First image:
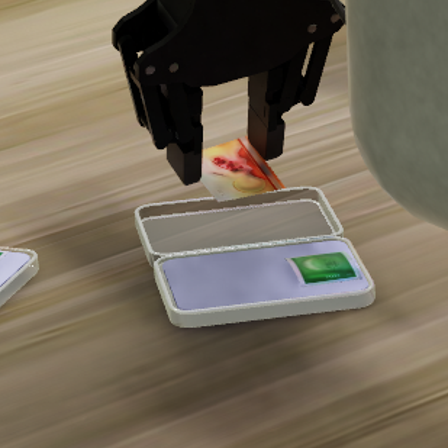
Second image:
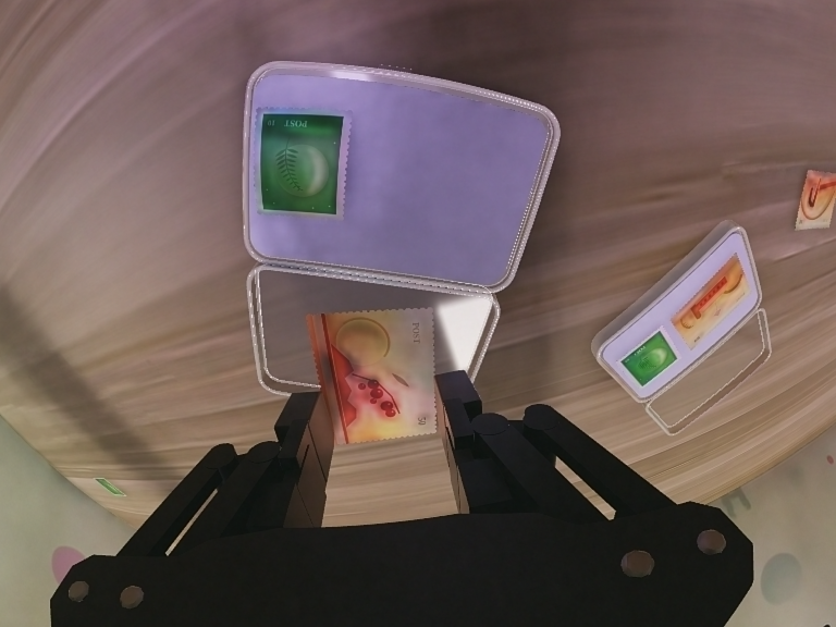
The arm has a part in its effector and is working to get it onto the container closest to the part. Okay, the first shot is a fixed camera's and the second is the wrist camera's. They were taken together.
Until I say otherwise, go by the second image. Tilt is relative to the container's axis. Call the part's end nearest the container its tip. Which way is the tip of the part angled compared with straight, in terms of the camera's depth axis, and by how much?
Away from the camera, 13°
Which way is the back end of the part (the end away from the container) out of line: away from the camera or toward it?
Toward it
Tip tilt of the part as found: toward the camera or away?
As found, the tip is tilted 13° away from the camera.
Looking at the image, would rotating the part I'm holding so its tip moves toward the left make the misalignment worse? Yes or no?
Yes
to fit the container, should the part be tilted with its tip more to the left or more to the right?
right
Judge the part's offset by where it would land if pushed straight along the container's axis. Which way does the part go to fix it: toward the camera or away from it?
Toward the camera, 14 mm.
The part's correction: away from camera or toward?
Toward the camera.
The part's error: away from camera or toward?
Away from the camera.
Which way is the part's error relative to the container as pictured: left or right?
Right
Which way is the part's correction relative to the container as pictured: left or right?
Left
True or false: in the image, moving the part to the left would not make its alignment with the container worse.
True
